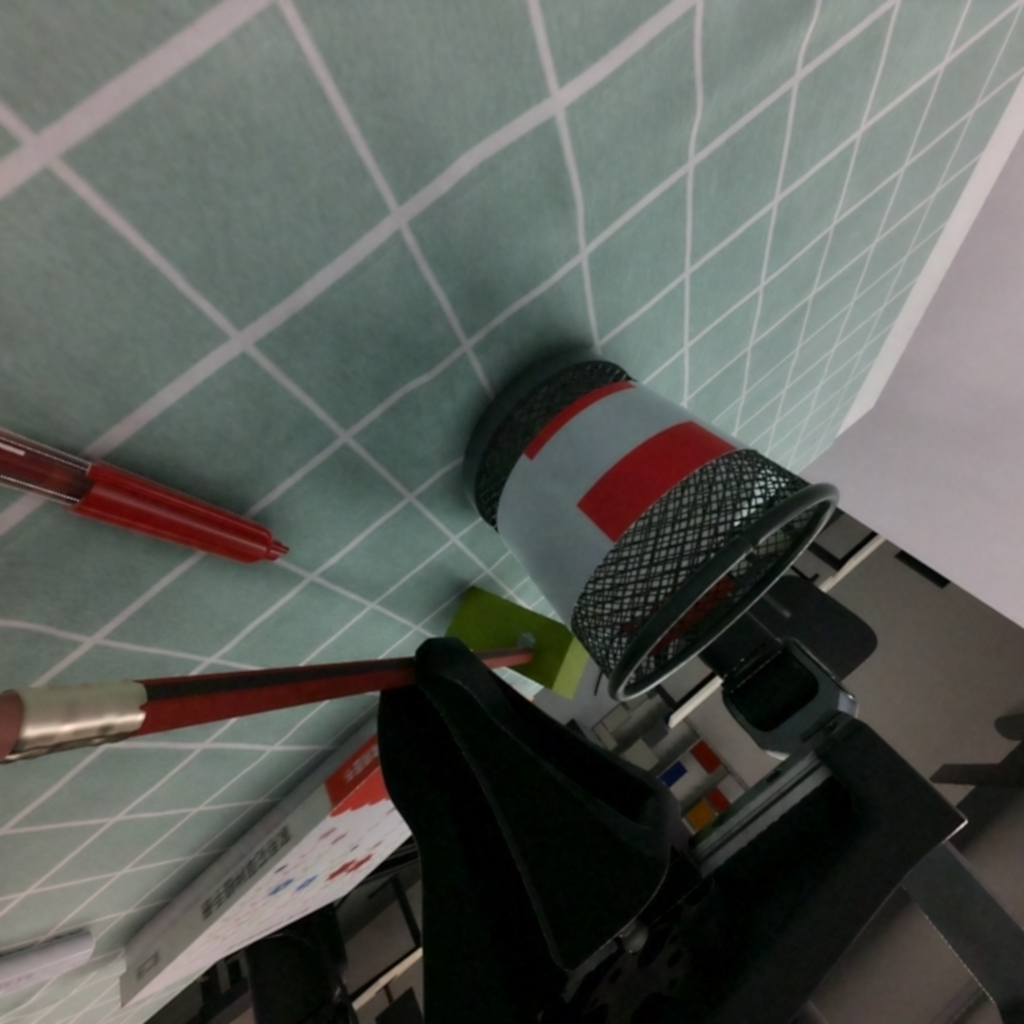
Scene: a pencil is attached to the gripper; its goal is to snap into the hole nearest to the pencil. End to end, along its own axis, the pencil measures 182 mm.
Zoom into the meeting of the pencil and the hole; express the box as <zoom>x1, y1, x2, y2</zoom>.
<zoom>480, 610, 580, 710</zoom>
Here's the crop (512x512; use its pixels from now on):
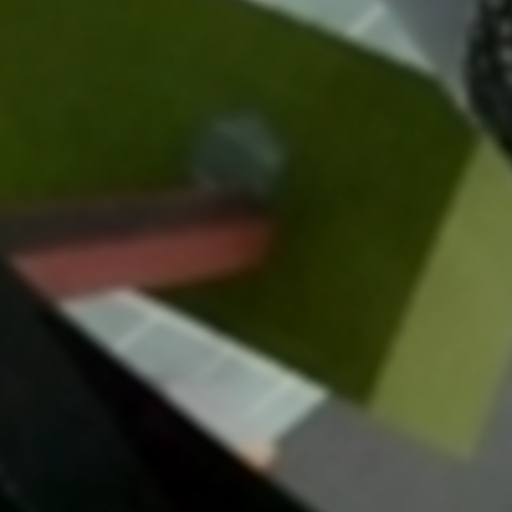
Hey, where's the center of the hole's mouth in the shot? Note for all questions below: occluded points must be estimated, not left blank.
(235, 161)
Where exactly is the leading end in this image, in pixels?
(234, 227)
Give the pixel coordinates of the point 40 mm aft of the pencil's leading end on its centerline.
(64, 251)
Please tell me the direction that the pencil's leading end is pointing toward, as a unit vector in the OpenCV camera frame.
[0.35, 0.25, 0.90]
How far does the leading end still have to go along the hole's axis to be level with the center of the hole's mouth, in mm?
3 mm
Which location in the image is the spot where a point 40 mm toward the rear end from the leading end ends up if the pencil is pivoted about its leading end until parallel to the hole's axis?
(84, 133)
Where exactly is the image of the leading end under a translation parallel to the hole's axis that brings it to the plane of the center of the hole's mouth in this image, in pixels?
(245, 234)
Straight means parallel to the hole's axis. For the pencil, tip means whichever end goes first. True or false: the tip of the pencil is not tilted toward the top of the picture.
False
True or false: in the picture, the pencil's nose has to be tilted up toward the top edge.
False
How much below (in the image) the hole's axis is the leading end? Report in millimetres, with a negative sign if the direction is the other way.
+7
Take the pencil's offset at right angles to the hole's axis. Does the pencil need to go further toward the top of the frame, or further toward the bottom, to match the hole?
Further toward the top
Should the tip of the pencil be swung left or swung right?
It should be swung left.
